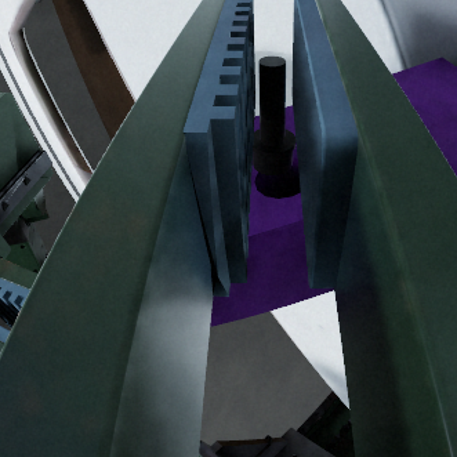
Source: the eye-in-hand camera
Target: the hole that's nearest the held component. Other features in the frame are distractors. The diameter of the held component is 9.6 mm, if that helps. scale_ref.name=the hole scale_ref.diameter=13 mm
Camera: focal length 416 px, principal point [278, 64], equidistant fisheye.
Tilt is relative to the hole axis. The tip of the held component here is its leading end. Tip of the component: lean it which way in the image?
Right
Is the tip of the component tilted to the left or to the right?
The tip is tilted to the left.
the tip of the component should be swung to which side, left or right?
right
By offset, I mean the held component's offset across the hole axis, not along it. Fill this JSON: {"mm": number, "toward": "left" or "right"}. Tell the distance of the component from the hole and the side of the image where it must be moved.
{"mm": 1.7, "toward": "right"}
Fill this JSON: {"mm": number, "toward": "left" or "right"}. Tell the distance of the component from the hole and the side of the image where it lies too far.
{"mm": 1.7, "toward": "left"}
